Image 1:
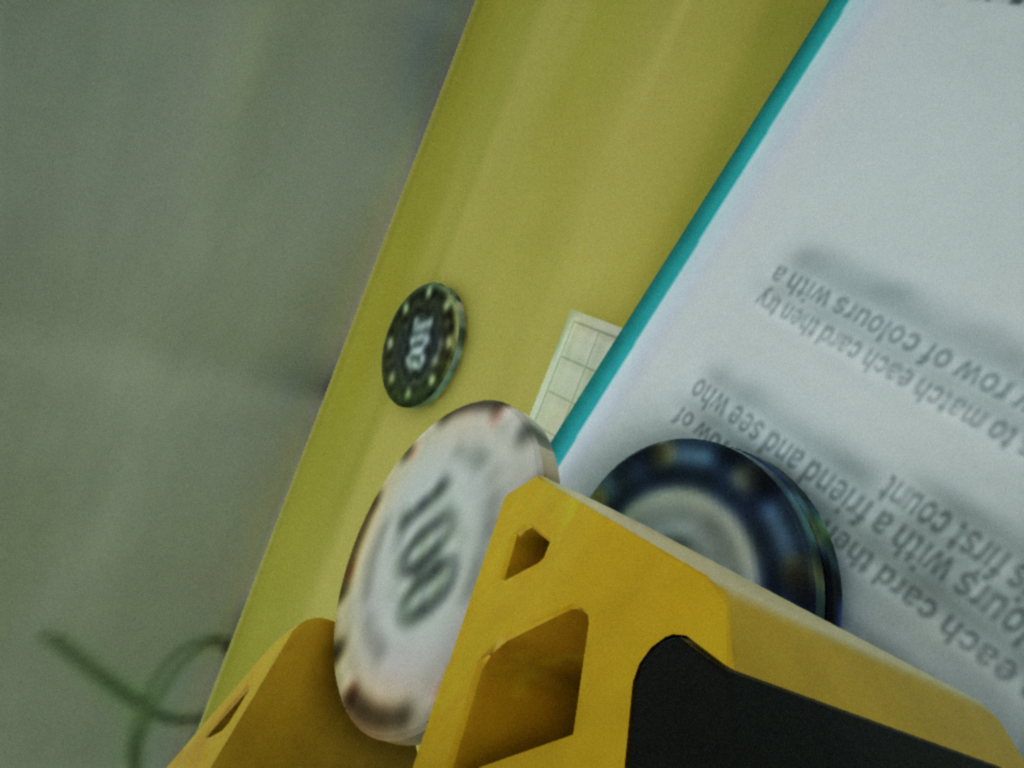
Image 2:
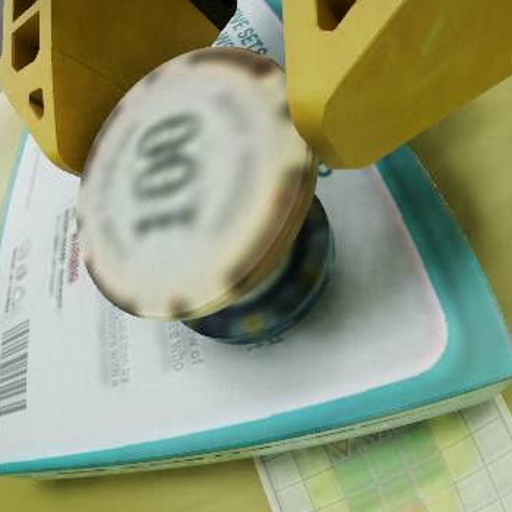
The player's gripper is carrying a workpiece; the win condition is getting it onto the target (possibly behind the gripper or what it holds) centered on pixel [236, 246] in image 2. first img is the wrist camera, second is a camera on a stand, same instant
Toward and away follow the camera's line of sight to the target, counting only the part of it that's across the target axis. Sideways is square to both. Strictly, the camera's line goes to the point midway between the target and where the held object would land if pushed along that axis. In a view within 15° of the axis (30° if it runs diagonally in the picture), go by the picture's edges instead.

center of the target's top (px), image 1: (670, 584)
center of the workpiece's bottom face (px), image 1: (447, 563)
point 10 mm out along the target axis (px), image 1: (622, 579)
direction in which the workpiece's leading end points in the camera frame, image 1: [0.76, 0.43, 0.49]
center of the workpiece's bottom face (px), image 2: (181, 176)
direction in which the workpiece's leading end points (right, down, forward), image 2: [0.58, 0.05, 0.81]
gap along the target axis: 0.0306 m
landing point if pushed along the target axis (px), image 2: (269, 266)
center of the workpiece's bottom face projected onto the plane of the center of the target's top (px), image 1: (615, 580)
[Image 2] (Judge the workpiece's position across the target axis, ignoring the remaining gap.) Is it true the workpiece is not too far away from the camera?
Yes
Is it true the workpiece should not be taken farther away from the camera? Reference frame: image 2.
No
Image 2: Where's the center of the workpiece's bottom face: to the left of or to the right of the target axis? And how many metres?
right, 0.0020 m
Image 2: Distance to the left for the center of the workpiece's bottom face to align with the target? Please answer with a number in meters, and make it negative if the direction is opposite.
0.0020
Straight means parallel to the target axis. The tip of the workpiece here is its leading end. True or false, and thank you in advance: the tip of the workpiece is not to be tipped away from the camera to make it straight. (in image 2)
True
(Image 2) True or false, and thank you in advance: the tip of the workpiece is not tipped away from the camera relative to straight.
False
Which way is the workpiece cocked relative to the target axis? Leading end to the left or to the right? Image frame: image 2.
right
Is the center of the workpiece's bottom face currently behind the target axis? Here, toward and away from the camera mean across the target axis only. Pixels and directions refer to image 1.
yes
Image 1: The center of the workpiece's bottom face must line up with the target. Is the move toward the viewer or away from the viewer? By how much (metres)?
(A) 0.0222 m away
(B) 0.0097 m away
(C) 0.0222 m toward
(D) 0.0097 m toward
D
